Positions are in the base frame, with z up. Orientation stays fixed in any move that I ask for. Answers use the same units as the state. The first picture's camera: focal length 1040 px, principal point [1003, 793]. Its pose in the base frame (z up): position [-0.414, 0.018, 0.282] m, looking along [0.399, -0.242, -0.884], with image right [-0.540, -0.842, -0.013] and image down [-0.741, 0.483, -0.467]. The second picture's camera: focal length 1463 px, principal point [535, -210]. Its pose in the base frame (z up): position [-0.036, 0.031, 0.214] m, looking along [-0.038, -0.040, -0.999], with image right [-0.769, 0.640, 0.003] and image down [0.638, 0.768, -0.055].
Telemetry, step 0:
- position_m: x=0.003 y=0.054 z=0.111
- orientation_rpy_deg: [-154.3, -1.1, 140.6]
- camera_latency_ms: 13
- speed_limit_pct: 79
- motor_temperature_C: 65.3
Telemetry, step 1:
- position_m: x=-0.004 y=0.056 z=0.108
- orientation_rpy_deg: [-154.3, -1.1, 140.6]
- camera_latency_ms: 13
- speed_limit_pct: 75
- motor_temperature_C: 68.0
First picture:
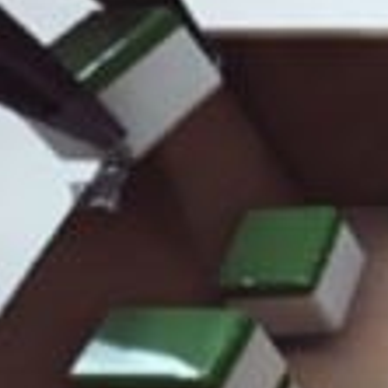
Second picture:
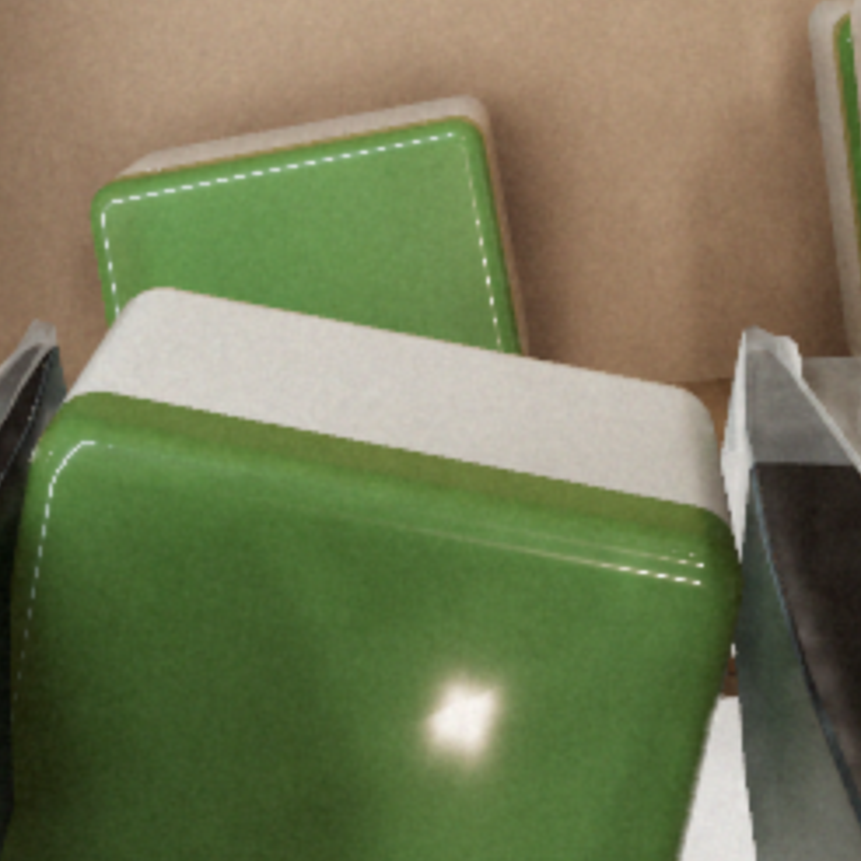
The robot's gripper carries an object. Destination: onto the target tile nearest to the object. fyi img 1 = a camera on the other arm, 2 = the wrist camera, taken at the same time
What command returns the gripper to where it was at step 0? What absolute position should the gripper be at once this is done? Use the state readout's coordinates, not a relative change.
x=0.003 y=0.054 z=0.111
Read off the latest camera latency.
13 ms
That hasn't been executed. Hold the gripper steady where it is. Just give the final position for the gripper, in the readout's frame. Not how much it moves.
x=-0.004 y=0.056 z=0.108
